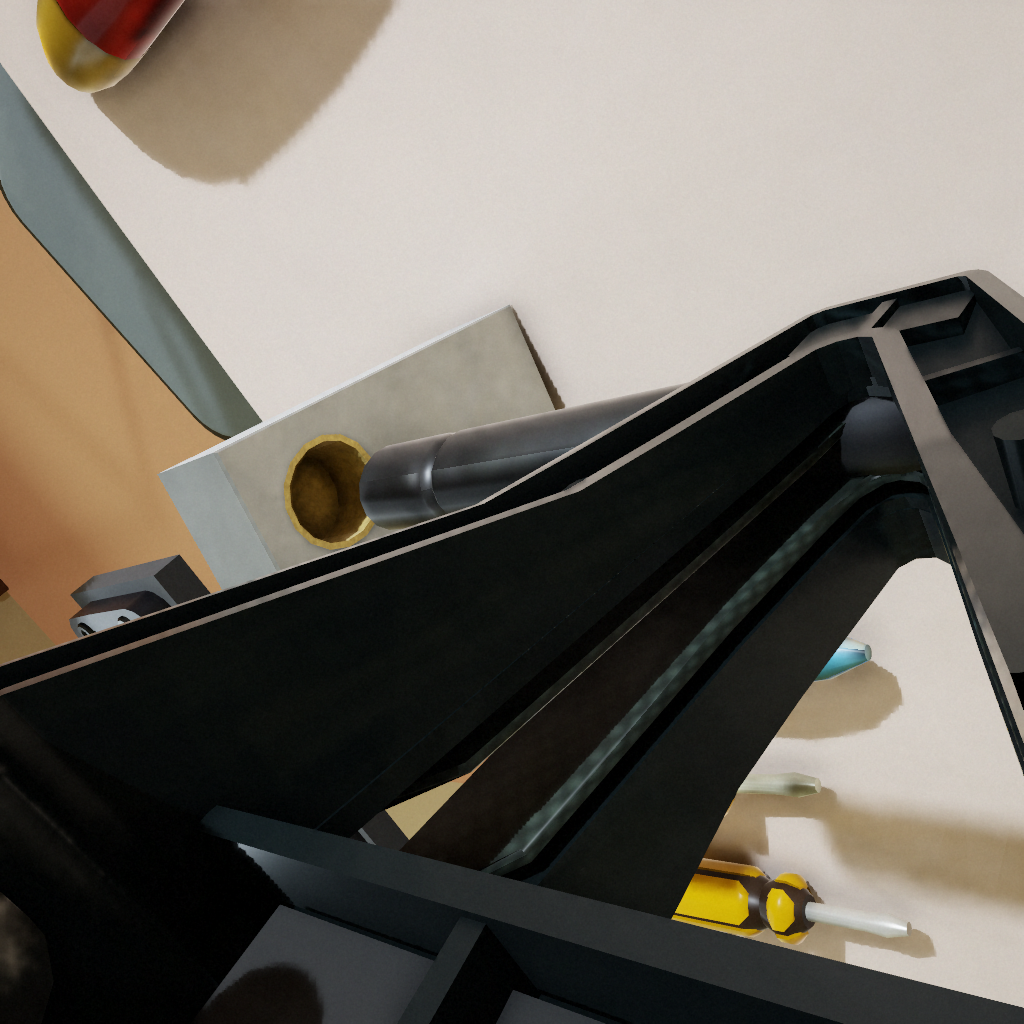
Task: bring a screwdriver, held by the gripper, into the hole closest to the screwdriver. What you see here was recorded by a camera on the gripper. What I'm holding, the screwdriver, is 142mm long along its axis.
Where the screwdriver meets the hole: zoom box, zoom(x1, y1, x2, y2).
zoom(50, 210, 550, 710)
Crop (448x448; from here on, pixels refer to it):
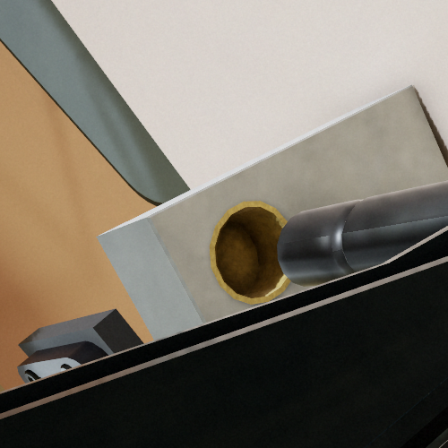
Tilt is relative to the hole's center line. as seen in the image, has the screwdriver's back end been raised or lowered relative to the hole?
it's been lowered.
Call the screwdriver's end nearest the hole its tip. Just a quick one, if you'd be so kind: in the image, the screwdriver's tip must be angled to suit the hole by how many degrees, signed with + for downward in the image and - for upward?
+4°
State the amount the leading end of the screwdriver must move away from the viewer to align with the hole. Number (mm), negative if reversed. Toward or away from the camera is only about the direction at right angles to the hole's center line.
8.6
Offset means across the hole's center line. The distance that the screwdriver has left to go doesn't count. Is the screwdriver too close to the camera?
Yes.
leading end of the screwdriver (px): (304, 249)
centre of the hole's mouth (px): (255, 252)
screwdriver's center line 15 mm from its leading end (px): (378, 238)
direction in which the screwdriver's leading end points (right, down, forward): [-0.72, 0.08, 0.69]
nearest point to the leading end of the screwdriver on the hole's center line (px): (346, 228)
